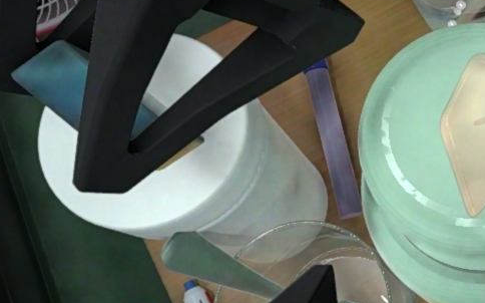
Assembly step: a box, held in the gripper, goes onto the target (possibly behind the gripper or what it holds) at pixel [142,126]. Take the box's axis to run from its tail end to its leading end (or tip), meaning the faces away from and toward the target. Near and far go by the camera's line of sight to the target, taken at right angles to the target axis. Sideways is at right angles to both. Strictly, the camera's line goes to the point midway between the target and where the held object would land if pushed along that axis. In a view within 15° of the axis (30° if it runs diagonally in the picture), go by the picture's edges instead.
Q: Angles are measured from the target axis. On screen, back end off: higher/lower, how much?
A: Lower, 5.4°
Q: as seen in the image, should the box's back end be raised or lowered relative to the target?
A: it should be raised.
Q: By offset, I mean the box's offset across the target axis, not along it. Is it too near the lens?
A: Yes
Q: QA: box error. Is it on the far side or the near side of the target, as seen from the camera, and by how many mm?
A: Near side, 14.3 mm
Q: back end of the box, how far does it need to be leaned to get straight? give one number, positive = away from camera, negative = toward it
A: -7.8°
